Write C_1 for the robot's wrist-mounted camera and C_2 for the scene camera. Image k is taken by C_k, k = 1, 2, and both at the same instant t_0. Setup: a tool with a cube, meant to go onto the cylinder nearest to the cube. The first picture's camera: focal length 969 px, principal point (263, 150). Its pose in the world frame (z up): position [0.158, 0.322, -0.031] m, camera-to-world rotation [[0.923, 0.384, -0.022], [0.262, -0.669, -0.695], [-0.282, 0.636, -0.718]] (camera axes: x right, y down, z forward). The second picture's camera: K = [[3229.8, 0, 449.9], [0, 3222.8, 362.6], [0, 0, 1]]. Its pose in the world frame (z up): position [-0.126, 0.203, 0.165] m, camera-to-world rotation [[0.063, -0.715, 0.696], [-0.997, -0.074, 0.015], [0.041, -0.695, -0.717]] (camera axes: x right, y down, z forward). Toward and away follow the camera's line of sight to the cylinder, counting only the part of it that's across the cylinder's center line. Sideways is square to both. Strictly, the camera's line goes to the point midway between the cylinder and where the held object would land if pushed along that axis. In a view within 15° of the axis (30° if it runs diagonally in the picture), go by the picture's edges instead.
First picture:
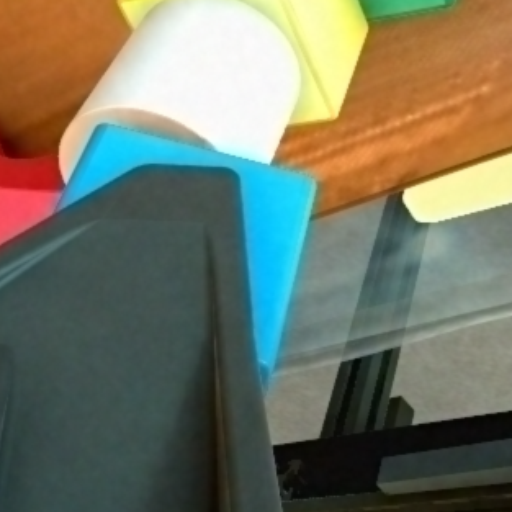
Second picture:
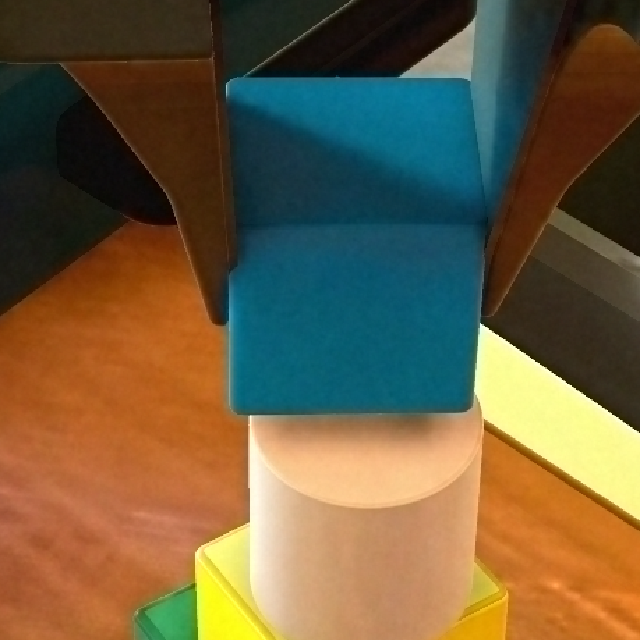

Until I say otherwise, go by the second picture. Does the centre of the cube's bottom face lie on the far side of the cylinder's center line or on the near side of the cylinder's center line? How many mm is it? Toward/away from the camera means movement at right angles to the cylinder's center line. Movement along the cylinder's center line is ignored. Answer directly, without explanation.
8.4 mm to the far side
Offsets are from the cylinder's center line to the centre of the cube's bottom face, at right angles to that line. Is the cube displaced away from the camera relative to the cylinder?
Yes
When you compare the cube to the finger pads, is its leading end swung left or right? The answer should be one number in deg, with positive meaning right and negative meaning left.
0
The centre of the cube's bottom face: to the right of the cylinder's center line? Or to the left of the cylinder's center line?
Left
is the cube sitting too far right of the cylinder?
no
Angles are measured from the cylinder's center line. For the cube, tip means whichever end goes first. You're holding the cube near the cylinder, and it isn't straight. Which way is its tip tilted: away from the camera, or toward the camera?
toward
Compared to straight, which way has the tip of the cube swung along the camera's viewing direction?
Toward the camera
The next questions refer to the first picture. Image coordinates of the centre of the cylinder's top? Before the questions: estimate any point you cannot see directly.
(150, 187)
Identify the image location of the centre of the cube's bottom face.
(195, 222)
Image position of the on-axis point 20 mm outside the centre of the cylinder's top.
(92, 292)
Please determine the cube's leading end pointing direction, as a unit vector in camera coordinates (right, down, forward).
[0.20, -0.66, 0.72]
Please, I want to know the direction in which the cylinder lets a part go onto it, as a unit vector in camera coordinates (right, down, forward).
[0.28, -0.64, 0.72]
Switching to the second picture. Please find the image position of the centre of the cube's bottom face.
(347, 336)
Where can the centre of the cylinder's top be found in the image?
(366, 418)
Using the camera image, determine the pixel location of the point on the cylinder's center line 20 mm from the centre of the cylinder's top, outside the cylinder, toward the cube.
(370, 301)
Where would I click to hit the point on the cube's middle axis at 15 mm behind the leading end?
(350, 241)
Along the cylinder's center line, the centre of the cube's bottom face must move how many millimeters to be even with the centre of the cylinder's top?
5.5 mm
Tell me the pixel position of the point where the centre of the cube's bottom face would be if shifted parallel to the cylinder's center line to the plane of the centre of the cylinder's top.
(346, 367)
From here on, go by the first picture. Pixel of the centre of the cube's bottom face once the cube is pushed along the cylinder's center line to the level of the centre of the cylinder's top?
(208, 195)
